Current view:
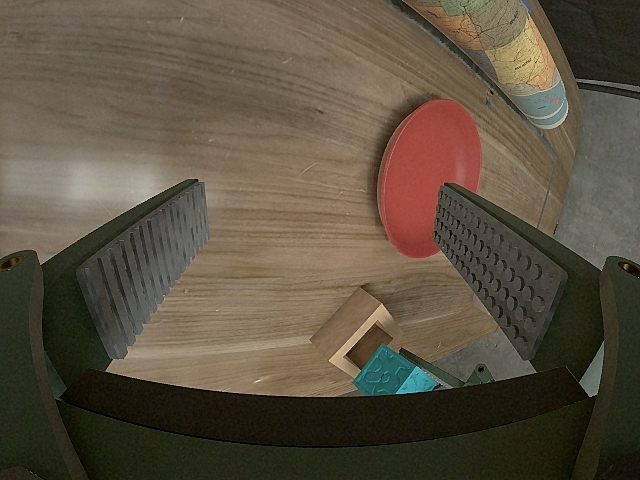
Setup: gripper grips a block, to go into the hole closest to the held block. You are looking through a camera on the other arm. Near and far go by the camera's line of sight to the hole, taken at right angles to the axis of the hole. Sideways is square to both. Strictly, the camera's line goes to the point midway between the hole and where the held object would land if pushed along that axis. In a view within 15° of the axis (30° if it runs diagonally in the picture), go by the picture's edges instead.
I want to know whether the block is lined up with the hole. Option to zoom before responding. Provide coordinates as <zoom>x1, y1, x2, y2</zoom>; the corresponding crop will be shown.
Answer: <zoom>290, 290, 430, 430</zoom>
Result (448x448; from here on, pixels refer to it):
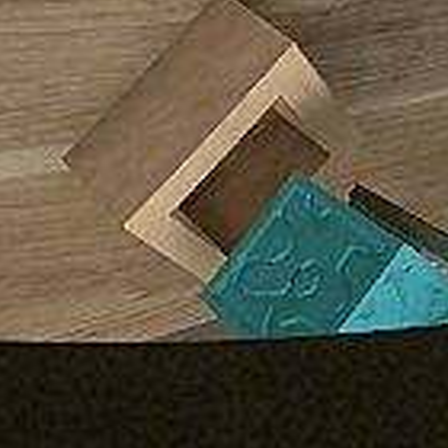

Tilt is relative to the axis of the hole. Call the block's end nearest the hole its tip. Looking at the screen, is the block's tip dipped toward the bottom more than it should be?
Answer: Yes

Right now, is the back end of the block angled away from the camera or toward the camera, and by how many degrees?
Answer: Toward the camera, 12 degrees

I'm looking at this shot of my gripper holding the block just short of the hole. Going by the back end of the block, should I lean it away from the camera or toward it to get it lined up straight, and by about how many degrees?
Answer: Away from the camera, 12°

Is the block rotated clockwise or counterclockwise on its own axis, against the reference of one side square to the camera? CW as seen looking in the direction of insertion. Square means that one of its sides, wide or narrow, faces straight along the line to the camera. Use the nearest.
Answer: Counterclockwise

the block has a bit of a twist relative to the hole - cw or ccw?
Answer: ccw

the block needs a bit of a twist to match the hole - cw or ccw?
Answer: cw
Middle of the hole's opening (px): (256, 183)
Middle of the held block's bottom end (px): (288, 260)
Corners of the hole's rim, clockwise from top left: (280, 94), (331, 154), (233, 261), (168, 214)
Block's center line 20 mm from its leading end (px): (327, 290)
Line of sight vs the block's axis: 51 degrees
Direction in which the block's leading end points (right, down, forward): [-0.46, -0.17, 0.87]
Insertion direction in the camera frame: [-0.53, -0.35, 0.77]
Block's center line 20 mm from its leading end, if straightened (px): (329, 297)
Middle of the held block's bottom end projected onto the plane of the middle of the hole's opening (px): (235, 212)
